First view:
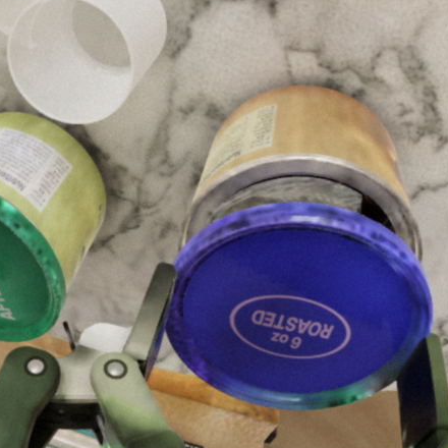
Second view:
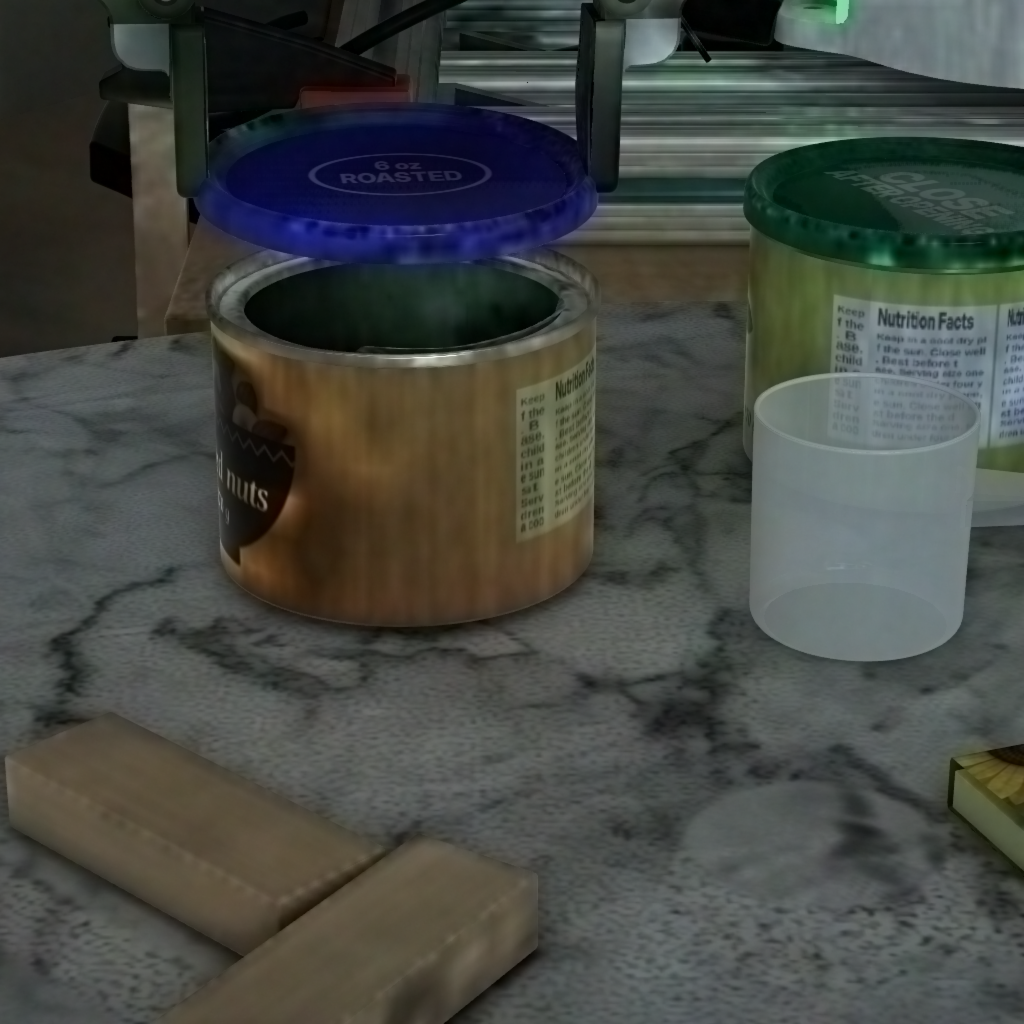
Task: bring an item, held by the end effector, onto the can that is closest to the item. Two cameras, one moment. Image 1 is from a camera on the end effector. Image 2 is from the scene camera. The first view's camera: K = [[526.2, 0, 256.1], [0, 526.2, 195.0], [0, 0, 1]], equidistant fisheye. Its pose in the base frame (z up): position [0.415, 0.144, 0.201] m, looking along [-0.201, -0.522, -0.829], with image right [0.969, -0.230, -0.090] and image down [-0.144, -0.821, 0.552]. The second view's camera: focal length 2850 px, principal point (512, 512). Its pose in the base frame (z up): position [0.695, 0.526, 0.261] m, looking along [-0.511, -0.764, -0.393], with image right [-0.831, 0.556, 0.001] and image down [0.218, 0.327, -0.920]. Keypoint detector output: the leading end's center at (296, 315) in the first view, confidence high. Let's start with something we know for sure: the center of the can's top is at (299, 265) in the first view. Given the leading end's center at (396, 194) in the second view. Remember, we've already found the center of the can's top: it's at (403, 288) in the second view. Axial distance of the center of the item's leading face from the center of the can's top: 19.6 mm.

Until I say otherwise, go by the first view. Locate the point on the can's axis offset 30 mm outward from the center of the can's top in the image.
(296, 330)
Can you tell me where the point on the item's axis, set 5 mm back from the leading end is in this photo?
(296, 326)
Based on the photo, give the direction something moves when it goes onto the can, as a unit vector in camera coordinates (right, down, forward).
[0.09, -0.55, 0.83]
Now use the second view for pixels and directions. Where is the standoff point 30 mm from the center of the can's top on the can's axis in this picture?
(401, 153)
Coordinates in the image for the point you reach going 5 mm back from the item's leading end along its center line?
(396, 172)
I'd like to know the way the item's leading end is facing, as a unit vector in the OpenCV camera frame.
[-0.02, 0.90, 0.43]
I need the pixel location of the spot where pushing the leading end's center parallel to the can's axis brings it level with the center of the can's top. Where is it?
(397, 282)
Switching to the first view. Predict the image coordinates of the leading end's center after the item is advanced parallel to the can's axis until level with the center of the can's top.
(298, 274)
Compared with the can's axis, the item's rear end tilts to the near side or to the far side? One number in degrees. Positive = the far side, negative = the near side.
-3
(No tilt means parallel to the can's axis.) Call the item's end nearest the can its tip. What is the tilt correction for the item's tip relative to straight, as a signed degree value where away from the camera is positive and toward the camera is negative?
-3°
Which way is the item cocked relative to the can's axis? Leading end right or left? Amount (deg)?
0°
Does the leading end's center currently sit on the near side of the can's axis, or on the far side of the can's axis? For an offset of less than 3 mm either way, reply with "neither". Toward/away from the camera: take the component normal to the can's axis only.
far side
